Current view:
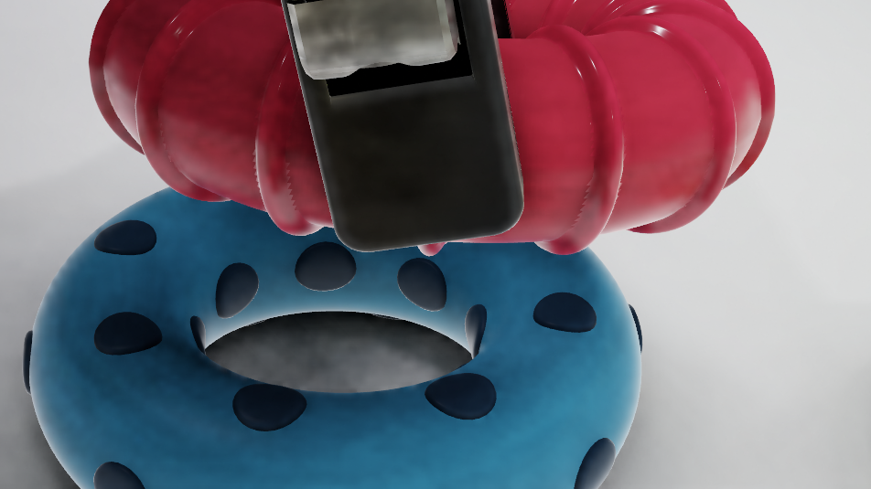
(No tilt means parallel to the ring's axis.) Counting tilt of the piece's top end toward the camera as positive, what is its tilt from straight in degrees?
-11°
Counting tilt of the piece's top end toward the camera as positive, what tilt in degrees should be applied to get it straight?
11°
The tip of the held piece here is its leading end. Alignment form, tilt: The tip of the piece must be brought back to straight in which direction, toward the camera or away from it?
The tip must be brought back 11° away from the camera.
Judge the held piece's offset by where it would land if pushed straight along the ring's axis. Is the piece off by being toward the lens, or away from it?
Toward the lens, 7 mm.
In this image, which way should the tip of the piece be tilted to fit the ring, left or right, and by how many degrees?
Right, 2 degrees
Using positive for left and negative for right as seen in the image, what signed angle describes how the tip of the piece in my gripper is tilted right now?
2°
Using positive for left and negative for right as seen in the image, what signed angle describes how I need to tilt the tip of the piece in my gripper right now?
-2°
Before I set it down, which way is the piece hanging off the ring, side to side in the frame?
Right
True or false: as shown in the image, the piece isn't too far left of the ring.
True
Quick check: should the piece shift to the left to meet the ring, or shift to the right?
It should shift to the left.
